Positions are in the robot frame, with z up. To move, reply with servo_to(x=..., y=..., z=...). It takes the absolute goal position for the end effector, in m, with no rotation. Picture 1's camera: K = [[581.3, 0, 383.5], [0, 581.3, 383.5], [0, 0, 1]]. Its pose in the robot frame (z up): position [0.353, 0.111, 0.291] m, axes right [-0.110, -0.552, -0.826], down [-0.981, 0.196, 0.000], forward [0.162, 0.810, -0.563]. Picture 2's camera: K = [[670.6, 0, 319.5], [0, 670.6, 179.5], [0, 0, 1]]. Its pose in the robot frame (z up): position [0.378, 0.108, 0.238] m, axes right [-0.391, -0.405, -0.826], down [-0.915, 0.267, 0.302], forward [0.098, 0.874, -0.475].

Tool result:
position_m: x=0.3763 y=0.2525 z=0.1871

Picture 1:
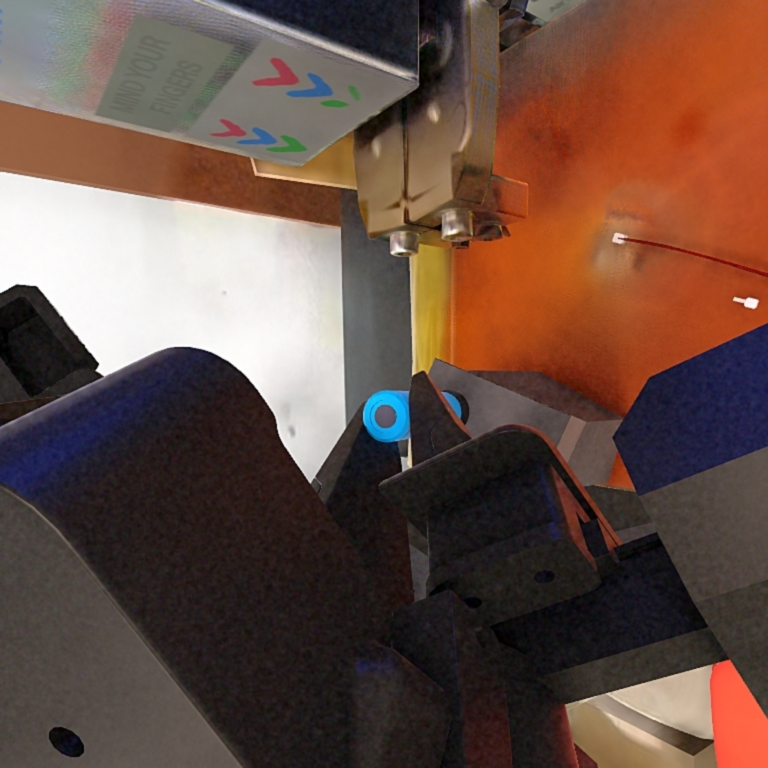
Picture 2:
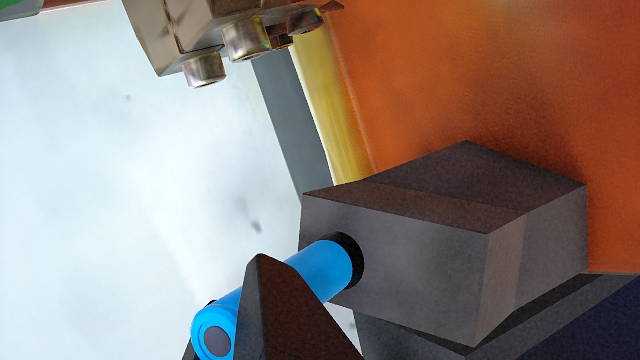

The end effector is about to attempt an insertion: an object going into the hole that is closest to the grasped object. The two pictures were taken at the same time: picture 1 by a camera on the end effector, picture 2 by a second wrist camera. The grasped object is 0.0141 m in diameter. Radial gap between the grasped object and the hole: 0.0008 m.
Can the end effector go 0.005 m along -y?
servo_to(x=0.3763, y=0.2475, z=0.1871)
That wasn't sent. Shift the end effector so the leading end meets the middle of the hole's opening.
servo_to(x=0.3764, y=0.2536, z=0.1836)
